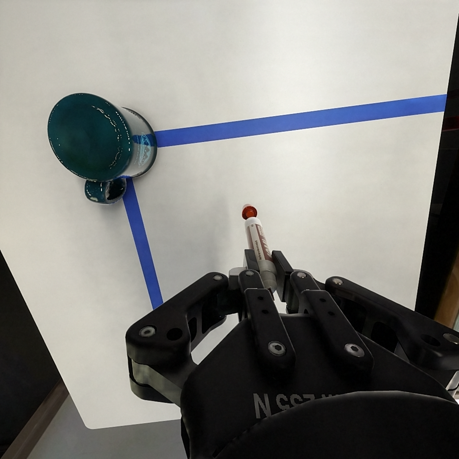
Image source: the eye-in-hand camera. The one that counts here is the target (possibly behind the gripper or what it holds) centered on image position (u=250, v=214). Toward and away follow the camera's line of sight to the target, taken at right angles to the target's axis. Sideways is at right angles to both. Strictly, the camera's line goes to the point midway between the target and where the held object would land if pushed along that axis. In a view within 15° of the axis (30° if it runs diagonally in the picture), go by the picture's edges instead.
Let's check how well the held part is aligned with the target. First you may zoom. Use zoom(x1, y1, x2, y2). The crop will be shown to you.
zoom(200, 180, 300, 280)
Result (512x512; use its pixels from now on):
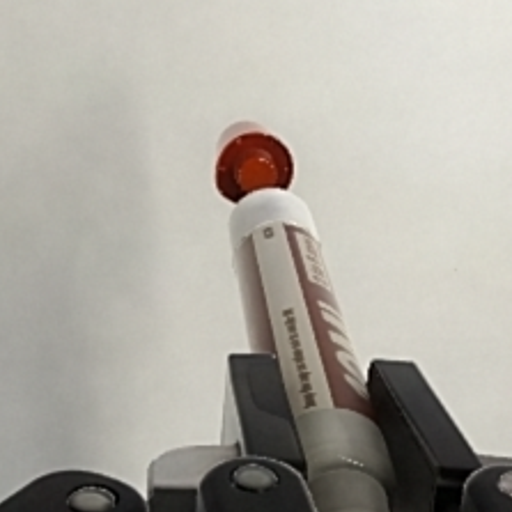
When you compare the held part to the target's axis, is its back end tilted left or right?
Left
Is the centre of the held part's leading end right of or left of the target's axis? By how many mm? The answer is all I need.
2.1 mm left
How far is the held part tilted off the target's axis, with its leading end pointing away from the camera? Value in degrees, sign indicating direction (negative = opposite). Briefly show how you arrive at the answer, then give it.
Leading end at (269, 227)
50 mm back along its center line: (300, 348)
If it were straight, that would be at (305, 311)
The difference has a component of 33.1 px farther from the camera
At about 5.51 px/mm, that's 33.1 / 5.51 = 6.0 mm
Its back end leans asin(6.0 / 50) = 7° that way, so its leading end points closer to the camera
=> -7
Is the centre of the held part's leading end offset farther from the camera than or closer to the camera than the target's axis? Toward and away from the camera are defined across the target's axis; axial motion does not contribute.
Farther
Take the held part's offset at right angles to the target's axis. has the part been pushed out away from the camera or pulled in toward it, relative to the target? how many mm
pushed out away from the camera, 4.7 mm
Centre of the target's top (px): (257, 176)
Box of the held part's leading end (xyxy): [227, 187, 312, 265]
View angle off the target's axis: 15 deg
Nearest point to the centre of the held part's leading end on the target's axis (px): (269, 203)
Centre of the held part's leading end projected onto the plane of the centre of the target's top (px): (257, 198)
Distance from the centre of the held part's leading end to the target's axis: 5.1 mm
